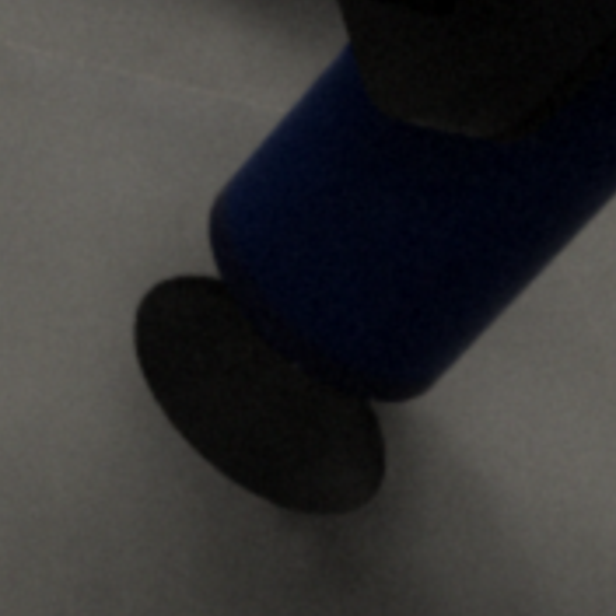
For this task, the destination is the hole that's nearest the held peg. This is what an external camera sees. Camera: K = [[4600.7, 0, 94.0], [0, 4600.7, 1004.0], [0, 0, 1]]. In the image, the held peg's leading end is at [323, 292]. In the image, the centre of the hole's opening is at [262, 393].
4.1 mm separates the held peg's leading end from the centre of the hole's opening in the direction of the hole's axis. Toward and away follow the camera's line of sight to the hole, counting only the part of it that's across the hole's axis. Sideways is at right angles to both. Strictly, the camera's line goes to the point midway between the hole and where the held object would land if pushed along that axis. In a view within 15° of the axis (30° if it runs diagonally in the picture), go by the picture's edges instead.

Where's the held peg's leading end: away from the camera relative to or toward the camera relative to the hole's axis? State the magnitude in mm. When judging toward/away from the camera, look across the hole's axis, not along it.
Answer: Away, 5 mm
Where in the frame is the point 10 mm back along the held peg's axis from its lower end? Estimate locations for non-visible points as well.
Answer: [427, 177]
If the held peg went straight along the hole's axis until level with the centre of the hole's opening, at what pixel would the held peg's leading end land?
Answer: [281, 339]
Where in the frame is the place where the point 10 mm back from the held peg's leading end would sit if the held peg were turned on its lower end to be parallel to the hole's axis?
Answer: [427, 175]
